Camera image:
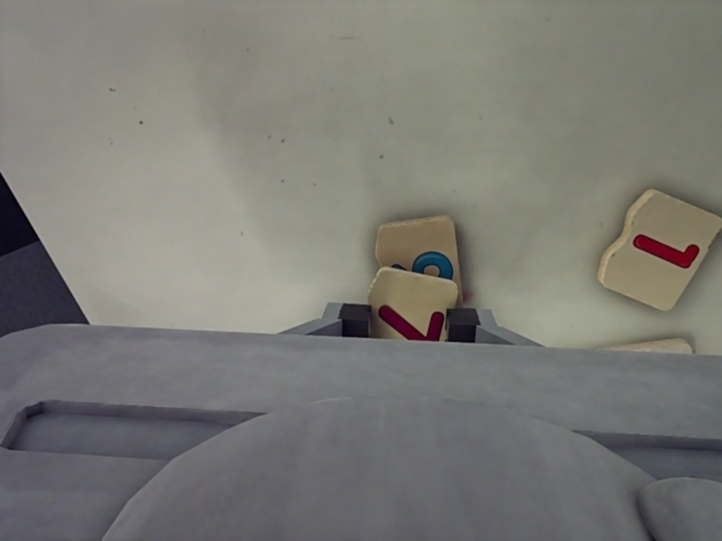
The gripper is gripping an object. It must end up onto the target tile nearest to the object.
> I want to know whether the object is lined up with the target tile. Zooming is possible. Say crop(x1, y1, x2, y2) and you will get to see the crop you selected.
crop(250, 180, 540, 470)
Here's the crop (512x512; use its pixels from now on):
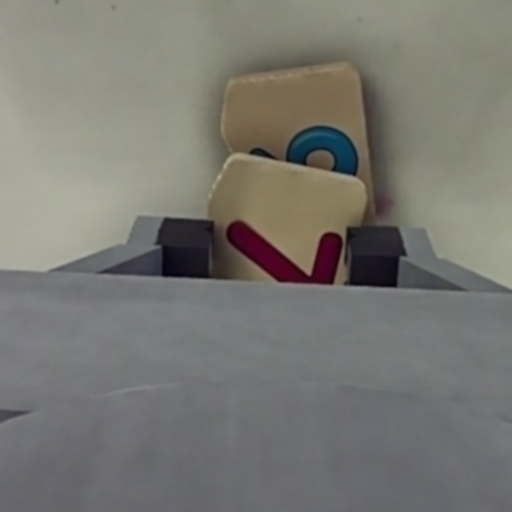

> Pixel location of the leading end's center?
(273, 253)

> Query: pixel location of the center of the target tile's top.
(297, 162)

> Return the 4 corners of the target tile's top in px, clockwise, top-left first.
(214, 84), (359, 65), (379, 237), (240, 252)

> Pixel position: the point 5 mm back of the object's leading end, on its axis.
(273, 261)

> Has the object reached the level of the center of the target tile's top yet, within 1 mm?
no

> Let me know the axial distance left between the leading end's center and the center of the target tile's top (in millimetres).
15 mm

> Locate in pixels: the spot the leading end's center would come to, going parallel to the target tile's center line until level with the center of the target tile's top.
(274, 224)

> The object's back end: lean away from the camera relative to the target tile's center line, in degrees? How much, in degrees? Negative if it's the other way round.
-6

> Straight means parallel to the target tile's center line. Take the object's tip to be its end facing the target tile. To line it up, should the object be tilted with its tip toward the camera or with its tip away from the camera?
Tilt it 6° with its tip toward the camera.

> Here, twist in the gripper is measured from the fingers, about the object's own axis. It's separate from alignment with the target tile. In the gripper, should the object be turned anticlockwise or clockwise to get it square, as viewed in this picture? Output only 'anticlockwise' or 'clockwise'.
anticlockwise

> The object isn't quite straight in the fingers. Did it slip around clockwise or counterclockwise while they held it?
It slipped around clockwise, 10 degrees.

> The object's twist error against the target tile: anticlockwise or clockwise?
The twist error is clockwise.

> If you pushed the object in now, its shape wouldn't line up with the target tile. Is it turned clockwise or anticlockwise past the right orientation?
It's turned clockwise past it.

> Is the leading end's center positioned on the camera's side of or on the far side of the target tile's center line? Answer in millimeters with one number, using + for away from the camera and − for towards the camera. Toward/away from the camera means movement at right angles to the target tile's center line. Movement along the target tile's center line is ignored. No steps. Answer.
13

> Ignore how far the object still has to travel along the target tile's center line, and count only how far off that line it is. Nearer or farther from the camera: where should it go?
nearer
